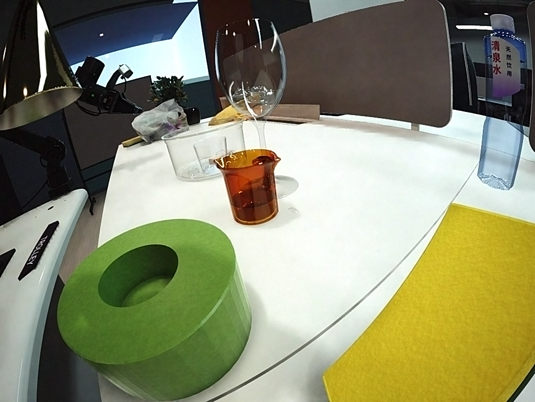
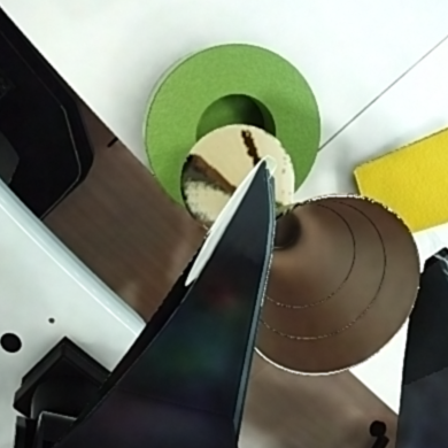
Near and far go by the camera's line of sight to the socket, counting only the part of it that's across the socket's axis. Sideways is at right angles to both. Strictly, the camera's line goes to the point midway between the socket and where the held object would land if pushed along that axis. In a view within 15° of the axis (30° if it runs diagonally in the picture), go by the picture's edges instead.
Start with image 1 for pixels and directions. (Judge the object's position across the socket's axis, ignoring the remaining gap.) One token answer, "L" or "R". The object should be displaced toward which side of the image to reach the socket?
R
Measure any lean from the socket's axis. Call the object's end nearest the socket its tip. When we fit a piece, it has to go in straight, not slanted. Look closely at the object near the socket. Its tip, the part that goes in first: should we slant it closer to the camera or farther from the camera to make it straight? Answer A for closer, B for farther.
B
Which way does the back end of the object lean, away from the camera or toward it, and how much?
Away from the camera, 4 degrees.
